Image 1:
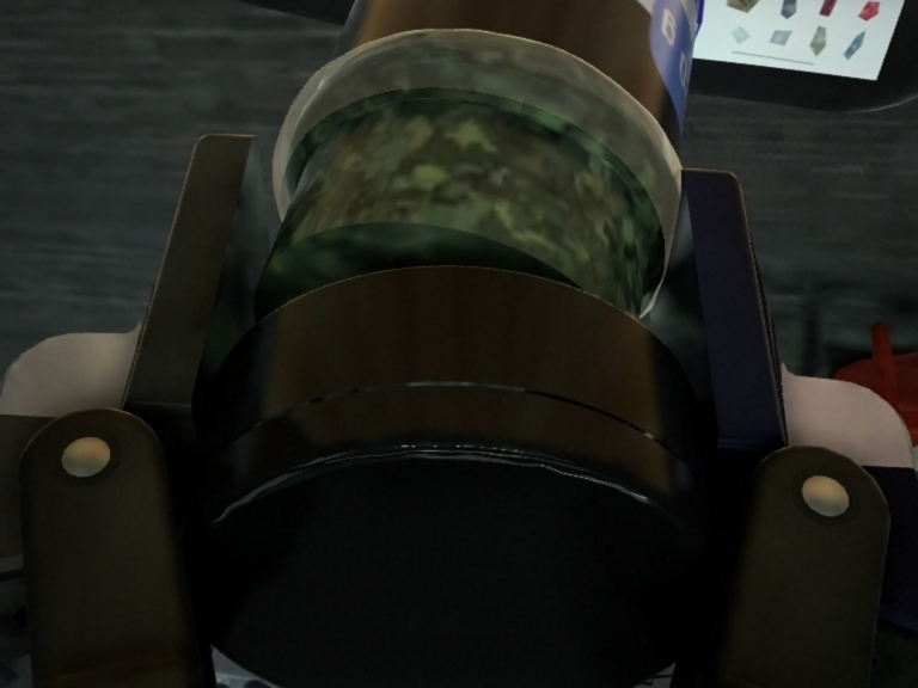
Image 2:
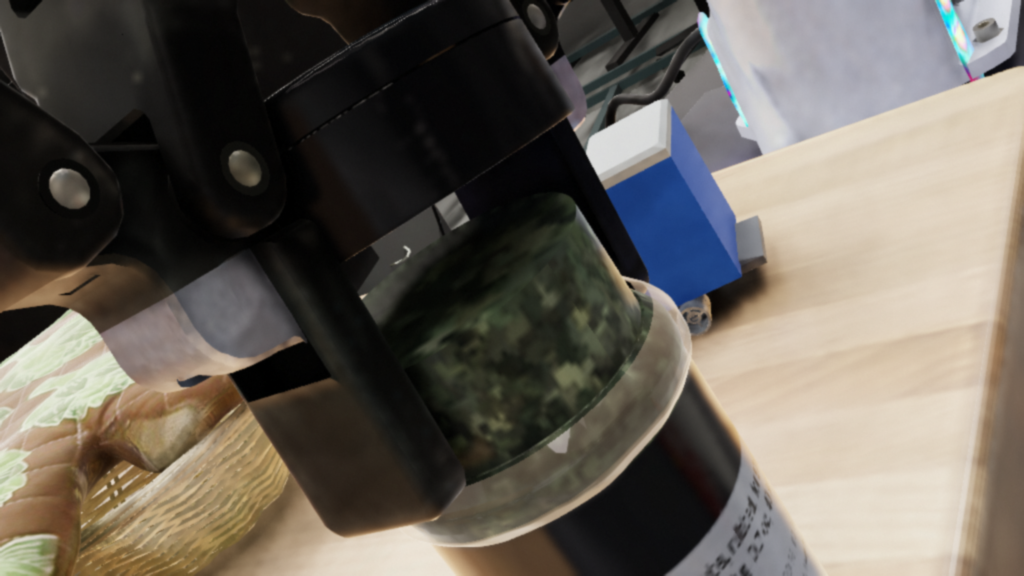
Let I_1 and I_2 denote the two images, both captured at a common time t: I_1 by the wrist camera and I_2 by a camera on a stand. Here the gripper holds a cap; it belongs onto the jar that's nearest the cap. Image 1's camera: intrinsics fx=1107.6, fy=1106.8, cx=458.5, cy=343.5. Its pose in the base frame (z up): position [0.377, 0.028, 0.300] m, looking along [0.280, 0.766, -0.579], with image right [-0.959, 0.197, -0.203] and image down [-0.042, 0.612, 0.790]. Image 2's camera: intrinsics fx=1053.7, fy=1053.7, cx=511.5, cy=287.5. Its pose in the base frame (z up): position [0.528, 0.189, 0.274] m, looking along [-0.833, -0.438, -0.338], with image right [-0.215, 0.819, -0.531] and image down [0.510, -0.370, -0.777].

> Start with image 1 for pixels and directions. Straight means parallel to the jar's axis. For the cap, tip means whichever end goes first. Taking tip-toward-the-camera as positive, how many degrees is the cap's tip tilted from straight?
-8 degrees
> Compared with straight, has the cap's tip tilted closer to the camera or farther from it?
Farther from the camera.
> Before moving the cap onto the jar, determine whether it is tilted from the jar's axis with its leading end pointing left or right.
Left
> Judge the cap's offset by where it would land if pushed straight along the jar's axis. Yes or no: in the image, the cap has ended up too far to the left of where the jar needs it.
No
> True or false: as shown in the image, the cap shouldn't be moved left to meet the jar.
False
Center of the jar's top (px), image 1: x=438, y=355
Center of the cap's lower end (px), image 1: x=452, y=439
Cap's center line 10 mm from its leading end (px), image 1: x=450, y=521
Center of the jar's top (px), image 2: x=443, y=283
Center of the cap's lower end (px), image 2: x=417, y=210
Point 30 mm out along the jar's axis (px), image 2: x=310, y=96
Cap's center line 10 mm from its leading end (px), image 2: x=376, y=146
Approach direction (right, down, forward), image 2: [0.53, 0.78, 0.34]
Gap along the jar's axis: 10 mm
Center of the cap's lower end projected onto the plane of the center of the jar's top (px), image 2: x=457, y=267
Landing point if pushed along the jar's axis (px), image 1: x=471, y=363
